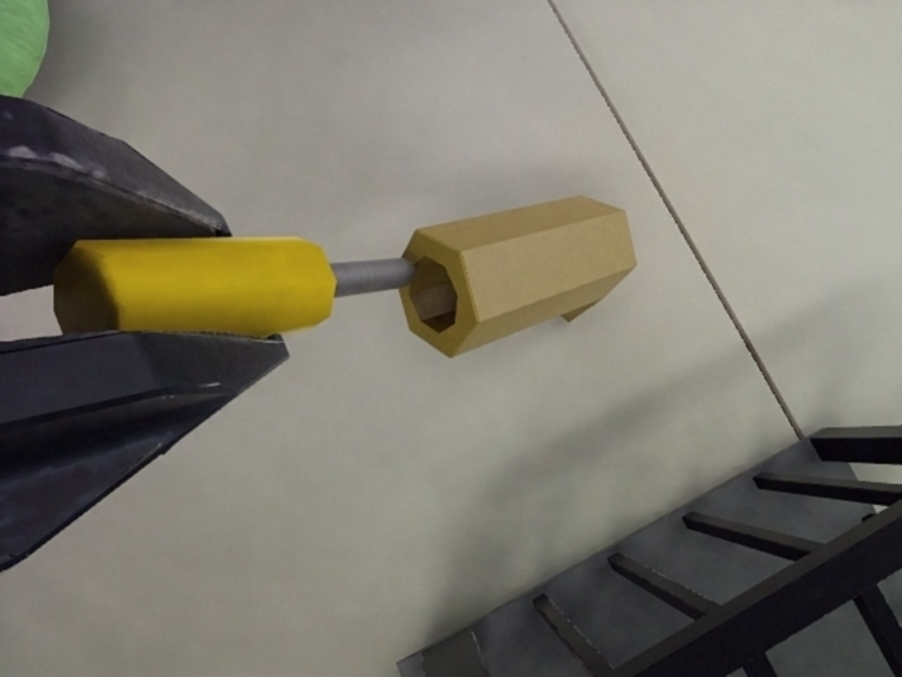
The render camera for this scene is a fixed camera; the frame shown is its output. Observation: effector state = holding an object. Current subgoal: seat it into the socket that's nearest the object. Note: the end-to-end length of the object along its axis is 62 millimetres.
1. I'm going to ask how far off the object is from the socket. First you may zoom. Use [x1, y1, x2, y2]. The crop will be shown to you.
[110, 30, 580, 500]
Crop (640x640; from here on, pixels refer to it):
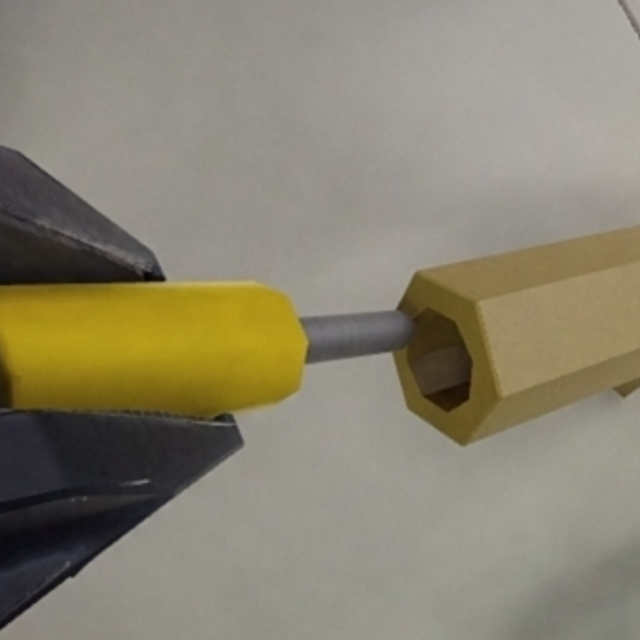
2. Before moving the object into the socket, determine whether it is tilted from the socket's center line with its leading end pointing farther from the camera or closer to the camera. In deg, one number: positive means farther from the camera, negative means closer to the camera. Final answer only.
19
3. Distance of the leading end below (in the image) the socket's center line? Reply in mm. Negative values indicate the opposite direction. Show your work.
Leading end at (407, 329), socket at (437, 360)
Gap along the axis ≈ 2.7 mm
Pushed straight in, it lands at (421, 325)
Its miss has a component of 38.3 px up in the image
Scale that way ≈ 6.69 px/mm
Offset = 38.3 / 6.69 = 5.7 mm
So: -5.7
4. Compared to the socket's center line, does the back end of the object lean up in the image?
Yes
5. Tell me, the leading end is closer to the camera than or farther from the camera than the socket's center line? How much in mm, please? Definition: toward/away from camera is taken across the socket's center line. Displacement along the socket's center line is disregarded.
1.7 mm farther
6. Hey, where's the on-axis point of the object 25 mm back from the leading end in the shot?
(285, 342)
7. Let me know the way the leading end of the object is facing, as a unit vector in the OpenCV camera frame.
[0.53, -0.16, 0.83]
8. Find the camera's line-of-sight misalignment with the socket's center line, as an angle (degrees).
54
